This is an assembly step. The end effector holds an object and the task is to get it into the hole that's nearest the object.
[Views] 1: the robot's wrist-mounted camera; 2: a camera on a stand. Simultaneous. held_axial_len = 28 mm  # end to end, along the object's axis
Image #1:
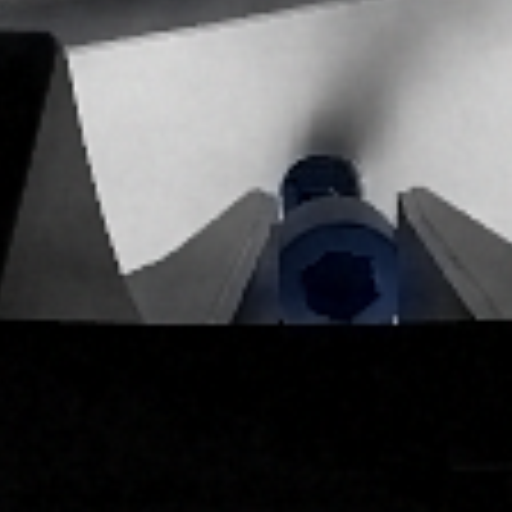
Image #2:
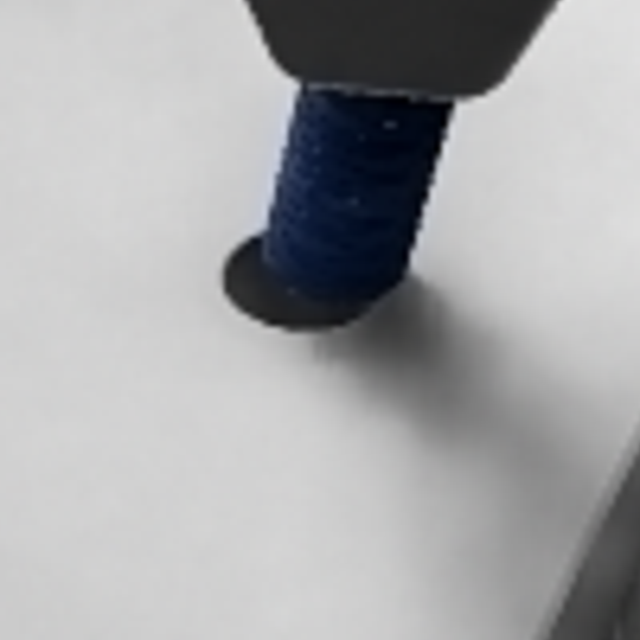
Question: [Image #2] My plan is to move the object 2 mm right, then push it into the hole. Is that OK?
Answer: No. That move goes the wrong way. Swing the object's back end 10° left and 6° farther from the camera, pivoting on its leading end. Shift the object 2 mm left. Then slide it straight in.

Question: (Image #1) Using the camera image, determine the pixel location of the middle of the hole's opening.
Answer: (323, 191)

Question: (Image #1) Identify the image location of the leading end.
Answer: (318, 188)

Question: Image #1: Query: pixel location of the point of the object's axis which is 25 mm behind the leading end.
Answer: (337, 273)

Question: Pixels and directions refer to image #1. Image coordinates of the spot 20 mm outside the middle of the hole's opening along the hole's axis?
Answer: (339, 292)

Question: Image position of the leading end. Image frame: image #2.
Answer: (335, 255)

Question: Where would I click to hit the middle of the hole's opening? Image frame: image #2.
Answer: (305, 275)

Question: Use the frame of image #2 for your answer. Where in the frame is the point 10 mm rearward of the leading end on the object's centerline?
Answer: (365, 141)

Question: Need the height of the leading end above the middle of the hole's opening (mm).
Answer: 2 mm

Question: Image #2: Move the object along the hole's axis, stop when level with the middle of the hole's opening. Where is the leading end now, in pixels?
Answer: (335, 278)

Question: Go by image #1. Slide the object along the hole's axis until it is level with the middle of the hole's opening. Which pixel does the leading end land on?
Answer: (316, 180)
